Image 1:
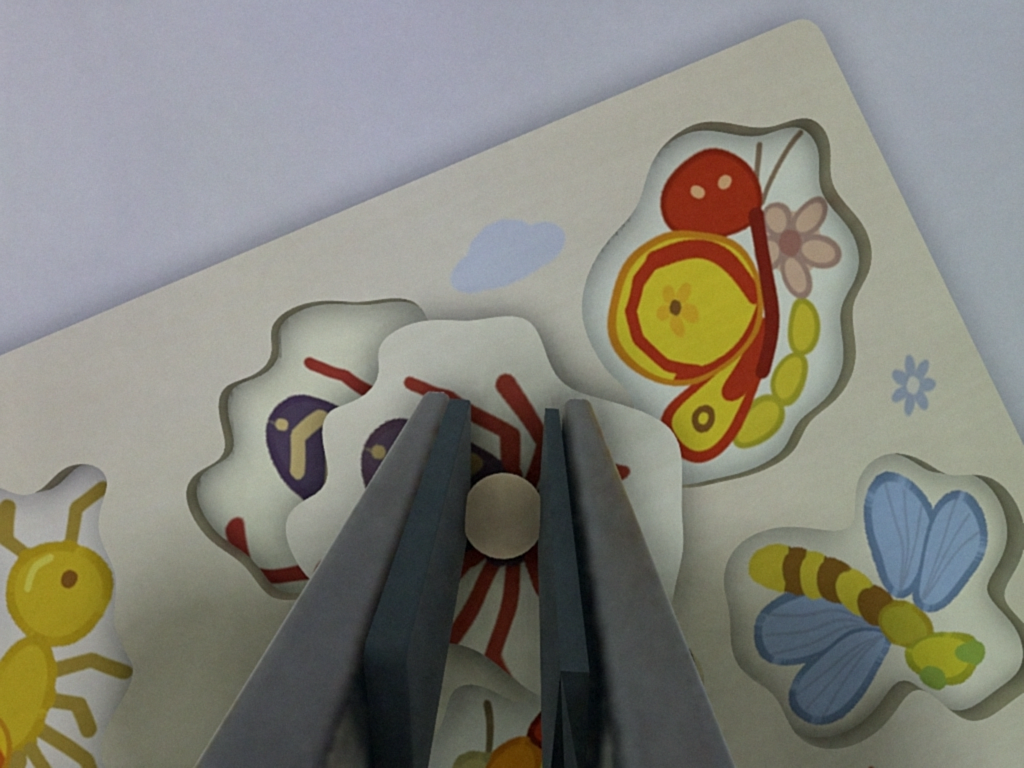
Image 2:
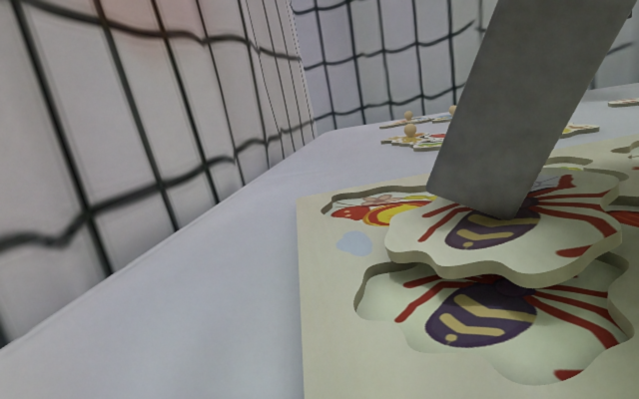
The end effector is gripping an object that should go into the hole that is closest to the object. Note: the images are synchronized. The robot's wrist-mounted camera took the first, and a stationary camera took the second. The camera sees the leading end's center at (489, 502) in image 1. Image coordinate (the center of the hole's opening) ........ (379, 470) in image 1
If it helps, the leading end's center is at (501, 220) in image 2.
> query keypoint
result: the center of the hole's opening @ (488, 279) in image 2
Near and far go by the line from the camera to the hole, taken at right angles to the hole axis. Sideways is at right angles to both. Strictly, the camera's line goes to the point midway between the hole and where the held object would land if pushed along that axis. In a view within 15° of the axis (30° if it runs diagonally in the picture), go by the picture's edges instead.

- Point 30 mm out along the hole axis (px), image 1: (335, 502)
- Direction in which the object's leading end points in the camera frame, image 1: [0.00, 0.14, 0.99]
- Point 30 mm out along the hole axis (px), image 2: (481, 158)
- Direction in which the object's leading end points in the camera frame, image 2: [0.29, 0.92, 0.28]
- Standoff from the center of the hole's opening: 7.6 mm
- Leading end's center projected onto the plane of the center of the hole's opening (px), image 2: (502, 245)
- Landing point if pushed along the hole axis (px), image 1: (488, 494)
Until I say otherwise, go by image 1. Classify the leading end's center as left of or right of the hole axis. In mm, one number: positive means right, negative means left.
19.9
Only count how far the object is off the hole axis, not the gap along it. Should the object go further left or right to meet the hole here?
left
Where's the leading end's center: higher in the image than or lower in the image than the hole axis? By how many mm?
Lower, 4.7 mm
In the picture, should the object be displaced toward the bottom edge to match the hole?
No
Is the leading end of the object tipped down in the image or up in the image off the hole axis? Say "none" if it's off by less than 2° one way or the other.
Down
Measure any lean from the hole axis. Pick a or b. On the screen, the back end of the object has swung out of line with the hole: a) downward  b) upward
b
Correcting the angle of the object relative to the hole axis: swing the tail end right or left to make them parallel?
Right
